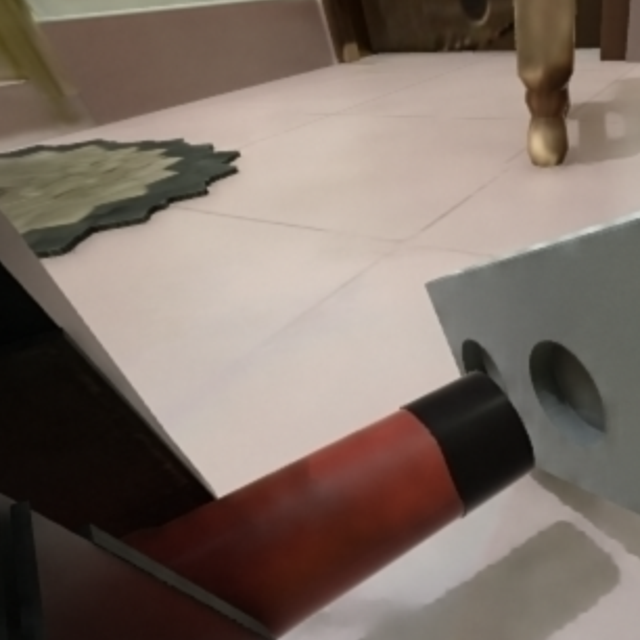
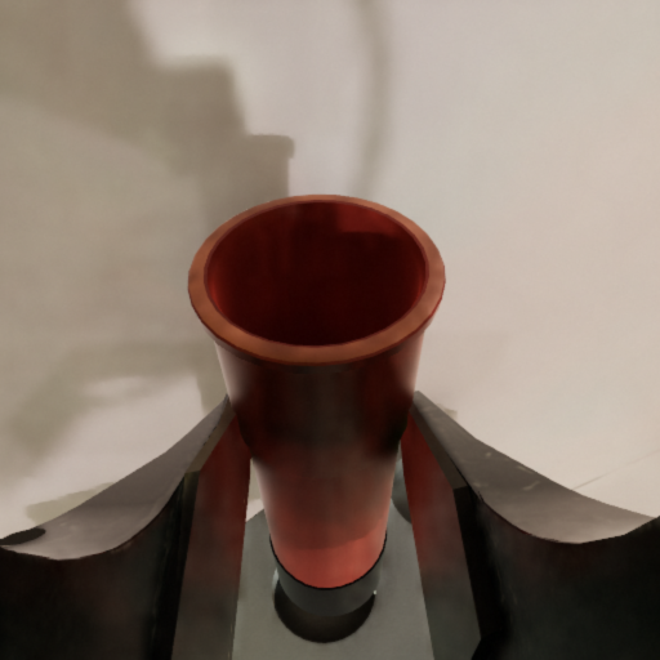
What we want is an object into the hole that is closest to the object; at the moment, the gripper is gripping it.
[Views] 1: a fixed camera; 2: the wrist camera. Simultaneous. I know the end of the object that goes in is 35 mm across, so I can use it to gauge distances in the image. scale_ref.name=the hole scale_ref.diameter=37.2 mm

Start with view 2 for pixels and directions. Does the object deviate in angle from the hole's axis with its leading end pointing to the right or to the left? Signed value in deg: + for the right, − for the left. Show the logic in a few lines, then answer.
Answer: Leading end at (329, 562)
50 mm back along its center line: (326, 485)
If it were straight, that would be at (326, 492)
The difference has a component of 0.5 px to the right
At about 3.67 px/mm, that's 0.5 / 3.67 = 0.1 mm
Its tail end leans asin(0.1 / 50) = 0° that way
Final answer: 0

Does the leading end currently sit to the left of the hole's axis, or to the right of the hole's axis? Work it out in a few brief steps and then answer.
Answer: Leading end at (329, 562), hole at (323, 586)
Gap along the axis ≈ 22.9 mm
Pushed straight in, it lands at (330, 586)
Its miss has a component of 7.0 px to the right
Scale that way ≈ 2.78 px/mm
Offset = 7.0 / 2.78 = 2.5 mm
Final answer: right

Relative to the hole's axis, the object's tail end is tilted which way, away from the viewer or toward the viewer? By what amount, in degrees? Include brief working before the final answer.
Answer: Leading end at (329, 562)
50 mm back along its center line: (326, 485)
If it were straight, that would be at (326, 492)
The difference has a component of 6.6 px away from the viewer
At about 3.37 px/mm, that's 6.6 / 3.37 = 2.0 mm
Its tail end leans asin(2.0 / 50) = 2° that way, so its leading end points toward the viewer
Final answer: away, 2°
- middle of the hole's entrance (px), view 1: (564, 395)
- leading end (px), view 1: (500, 422)
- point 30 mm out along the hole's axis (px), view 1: (485, 439)
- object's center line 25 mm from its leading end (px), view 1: (427, 464)
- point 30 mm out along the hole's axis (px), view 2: (321, 554)
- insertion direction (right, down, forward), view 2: [0.02, 0.66, 0.75]
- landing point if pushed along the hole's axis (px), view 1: (559, 390)
